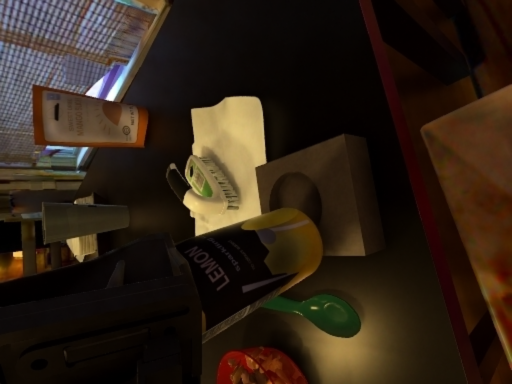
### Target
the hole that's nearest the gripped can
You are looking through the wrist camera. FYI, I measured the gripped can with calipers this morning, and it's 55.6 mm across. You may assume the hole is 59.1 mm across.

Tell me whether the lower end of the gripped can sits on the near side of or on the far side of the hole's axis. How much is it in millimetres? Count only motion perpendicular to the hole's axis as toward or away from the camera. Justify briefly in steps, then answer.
Leading end at (298, 238), hole at (293, 206)
Gap along the axis ≈ 4.5 mm
Pushed straight in, it lands at (302, 237)
Its miss has a component of 4.0 px to the near side
Scale that way ≈ 0.9 px/mm
Offset = 4.0 / 0.9 = 4.4 mm
Answer: 4.4 mm to the near side
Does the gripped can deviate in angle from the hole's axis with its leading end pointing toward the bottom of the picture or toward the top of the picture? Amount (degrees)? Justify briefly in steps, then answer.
Leading end at (298, 238)
50 mm back along its center line: (253, 259)
If it were straight, that would be at (251, 248)
The difference has a component of 11.3 px toward the bottom of the picture
At about 1.48 px/mm, that's 11.3 / 1.48 = 7.6 mm
Its back end leans asin(7.6 / 50) = 9° that way, so its leading end points toward the top of the picture
Answer: 9 degrees up
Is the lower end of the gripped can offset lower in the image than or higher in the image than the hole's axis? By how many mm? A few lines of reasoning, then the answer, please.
Leading end at (298, 238), hole at (293, 206)
Gap along the axis ≈ 4.5 mm
Pushed straight in, it lands at (302, 237)
Its miss has a component of 32.7 px toward the bottom of the picture
Scale that way ≈ 1.21 px/mm
Offset = 32.7 / 1.21 = 27.0 mm
Answer: 27.0 mm lower
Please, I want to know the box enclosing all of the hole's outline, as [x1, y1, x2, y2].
[269, 171, 321, 241]
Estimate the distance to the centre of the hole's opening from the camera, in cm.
23.5 cm
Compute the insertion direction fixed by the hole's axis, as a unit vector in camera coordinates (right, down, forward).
[0.76, -0.03, 0.64]
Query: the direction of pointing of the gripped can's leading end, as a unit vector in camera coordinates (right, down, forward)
[0.72, -0.18, 0.67]
